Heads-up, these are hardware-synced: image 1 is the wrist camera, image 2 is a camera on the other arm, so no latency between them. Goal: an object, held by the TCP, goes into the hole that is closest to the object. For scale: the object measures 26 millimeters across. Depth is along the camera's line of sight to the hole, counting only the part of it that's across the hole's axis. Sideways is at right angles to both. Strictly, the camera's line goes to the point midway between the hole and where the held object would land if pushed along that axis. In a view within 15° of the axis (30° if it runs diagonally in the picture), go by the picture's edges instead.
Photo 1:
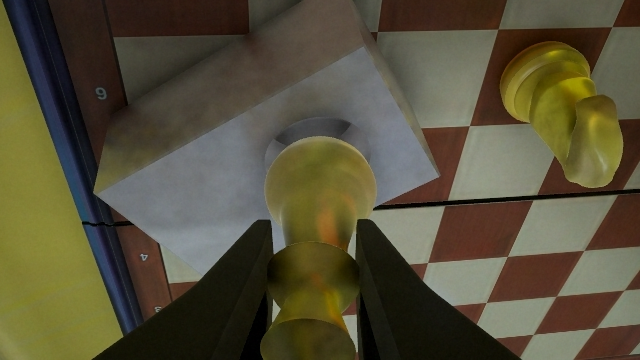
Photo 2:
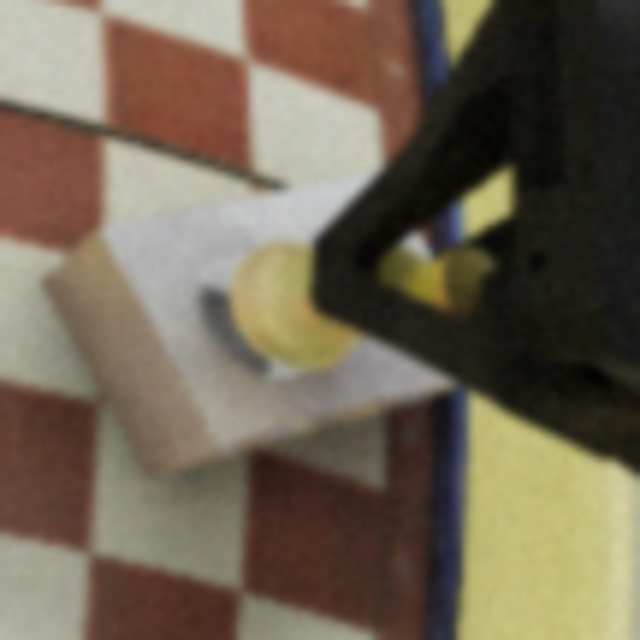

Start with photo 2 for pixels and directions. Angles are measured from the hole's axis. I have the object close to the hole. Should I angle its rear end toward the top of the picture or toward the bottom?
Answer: Top
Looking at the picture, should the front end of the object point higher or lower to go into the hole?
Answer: lower
